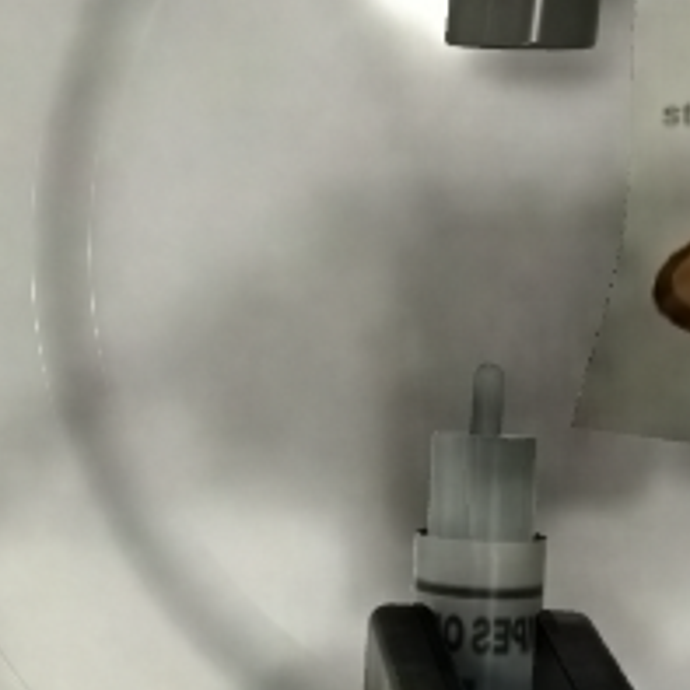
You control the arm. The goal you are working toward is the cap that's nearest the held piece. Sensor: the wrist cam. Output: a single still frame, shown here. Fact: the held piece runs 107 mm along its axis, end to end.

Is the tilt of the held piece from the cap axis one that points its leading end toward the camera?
No

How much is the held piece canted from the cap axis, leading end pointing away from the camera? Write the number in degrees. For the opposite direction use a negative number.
+13

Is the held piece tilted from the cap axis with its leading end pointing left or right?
Left

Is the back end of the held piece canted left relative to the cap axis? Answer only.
No
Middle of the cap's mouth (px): (519, 47)
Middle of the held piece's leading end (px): (489, 362)
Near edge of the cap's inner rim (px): (519, 49)
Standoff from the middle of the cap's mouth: 0.0321 m
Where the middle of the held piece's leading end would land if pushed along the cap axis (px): (519, 47)
